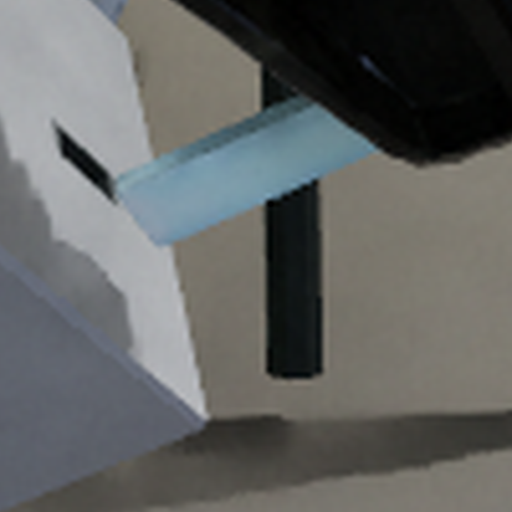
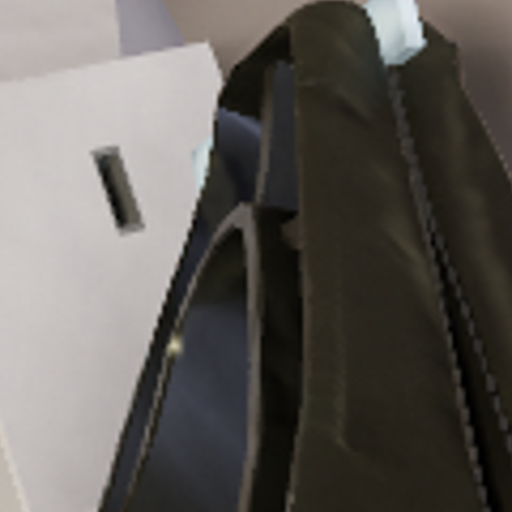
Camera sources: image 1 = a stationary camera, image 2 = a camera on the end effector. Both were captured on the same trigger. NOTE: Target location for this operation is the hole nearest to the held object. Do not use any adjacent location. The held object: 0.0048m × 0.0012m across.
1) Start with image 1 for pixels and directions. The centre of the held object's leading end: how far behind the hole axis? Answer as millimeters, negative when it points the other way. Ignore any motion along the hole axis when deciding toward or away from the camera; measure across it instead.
-4.4

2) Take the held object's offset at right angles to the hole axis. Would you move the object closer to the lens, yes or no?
No

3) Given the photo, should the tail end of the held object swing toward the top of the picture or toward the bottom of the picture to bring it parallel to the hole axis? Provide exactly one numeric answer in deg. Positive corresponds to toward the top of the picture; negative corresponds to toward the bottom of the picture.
0

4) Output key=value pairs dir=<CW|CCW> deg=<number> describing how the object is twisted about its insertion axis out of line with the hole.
dir=CW deg=11

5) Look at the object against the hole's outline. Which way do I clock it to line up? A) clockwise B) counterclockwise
B

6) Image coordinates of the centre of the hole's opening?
[85, 163]

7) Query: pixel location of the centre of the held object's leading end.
[133, 214]

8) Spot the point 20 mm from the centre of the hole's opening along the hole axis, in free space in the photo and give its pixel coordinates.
[440, 6]

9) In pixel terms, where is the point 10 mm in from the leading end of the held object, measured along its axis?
[313, 135]

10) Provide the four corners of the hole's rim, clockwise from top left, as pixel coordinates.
[57, 125], [107, 172], [113, 201], [62, 155]

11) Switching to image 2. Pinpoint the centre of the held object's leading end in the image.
[202, 183]

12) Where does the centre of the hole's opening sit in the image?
[118, 189]

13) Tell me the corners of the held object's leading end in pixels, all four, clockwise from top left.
[190, 152], [205, 152], [215, 215], [200, 215]

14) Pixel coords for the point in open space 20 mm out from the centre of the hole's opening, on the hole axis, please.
[228, 87]

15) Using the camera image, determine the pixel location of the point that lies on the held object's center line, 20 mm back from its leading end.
[324, 81]

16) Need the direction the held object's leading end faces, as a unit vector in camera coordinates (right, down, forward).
[-0.40, 0.33, 0.85]

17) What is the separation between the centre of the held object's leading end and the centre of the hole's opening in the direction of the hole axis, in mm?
2.7

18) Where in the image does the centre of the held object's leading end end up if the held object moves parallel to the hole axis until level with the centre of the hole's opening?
[188, 195]

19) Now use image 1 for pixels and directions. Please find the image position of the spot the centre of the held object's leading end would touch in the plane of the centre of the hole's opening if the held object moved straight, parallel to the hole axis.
[86, 235]
